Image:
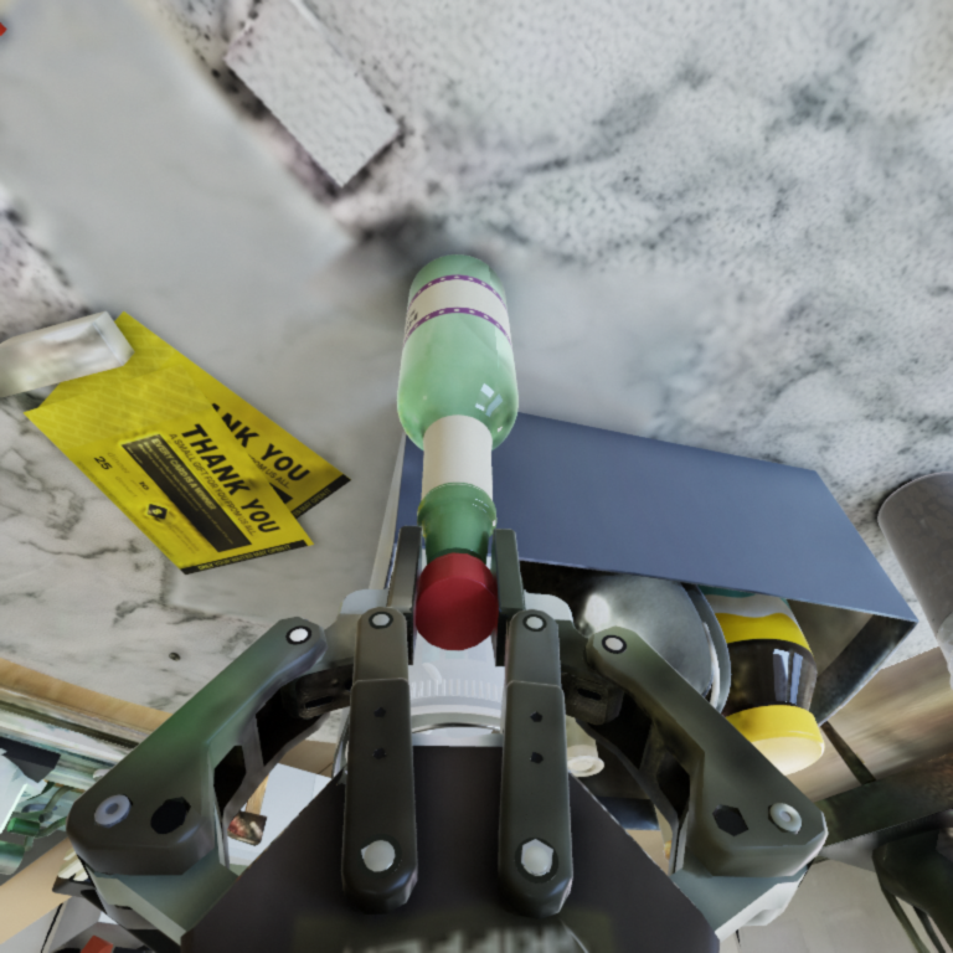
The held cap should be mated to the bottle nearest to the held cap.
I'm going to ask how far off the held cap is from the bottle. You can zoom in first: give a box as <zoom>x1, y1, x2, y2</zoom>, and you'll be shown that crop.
<zoom>360, 510, 510, 660</zoom>
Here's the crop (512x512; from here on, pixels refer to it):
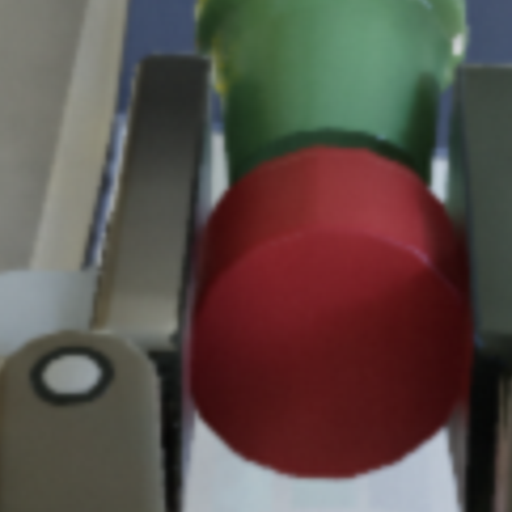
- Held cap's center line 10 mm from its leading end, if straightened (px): [327, 364]
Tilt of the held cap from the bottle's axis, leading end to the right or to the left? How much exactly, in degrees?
0°
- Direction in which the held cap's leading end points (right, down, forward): [-0.04, -0.33, 0.94]
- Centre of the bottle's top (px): [329, 195]
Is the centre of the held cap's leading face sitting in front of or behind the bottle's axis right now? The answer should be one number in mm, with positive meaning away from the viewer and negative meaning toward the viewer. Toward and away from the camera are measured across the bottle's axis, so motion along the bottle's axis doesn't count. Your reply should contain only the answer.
2.0
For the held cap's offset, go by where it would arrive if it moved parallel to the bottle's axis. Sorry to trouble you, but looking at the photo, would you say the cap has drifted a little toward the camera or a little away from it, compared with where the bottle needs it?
away
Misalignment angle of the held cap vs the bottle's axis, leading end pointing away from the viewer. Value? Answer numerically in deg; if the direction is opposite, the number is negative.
23
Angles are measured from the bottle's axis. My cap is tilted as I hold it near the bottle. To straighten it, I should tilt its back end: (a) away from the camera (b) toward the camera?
a
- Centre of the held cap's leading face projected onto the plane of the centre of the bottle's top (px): [327, 209]
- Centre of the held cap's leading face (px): [327, 266]
